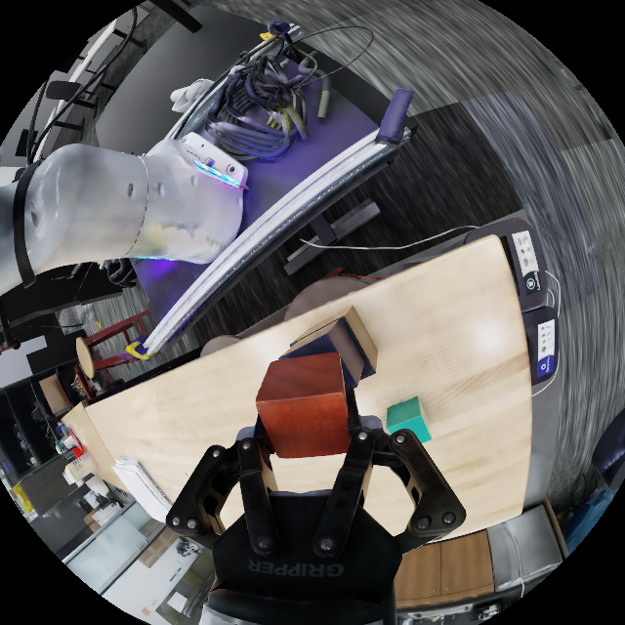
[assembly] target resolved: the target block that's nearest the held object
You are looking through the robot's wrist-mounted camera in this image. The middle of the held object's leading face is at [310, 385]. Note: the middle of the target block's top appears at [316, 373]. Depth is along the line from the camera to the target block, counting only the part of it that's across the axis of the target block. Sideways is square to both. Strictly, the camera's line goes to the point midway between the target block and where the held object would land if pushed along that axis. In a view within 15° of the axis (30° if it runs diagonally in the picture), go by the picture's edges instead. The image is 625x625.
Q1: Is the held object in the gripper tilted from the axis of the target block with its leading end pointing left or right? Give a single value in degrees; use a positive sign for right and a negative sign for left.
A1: -15

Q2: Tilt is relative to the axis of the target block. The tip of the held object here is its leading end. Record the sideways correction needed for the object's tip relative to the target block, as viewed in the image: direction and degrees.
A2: Right, 15°

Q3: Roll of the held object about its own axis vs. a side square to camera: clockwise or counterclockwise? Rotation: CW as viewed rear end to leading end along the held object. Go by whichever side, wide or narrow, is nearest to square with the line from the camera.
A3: counterclockwise

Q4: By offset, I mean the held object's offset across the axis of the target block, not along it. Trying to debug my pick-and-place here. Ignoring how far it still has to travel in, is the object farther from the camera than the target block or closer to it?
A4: Farther

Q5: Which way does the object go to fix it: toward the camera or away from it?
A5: Toward the camera, 3 mm.

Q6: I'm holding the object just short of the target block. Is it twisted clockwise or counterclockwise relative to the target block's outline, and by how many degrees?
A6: Clockwise, 21 degrees.

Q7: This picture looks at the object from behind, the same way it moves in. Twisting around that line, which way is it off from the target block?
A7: Clockwise.
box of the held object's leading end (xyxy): [270, 350, 348, 413]
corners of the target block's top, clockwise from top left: [277, 358], [327, 333], [358, 387], [307, 406]
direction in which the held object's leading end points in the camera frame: [0.04, -0.29, 0.95]
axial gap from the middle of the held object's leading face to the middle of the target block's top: 15 mm
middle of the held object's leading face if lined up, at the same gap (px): [311, 381]
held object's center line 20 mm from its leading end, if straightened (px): [302, 398]
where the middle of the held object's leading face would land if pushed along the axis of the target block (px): [316, 376]
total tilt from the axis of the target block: 15°
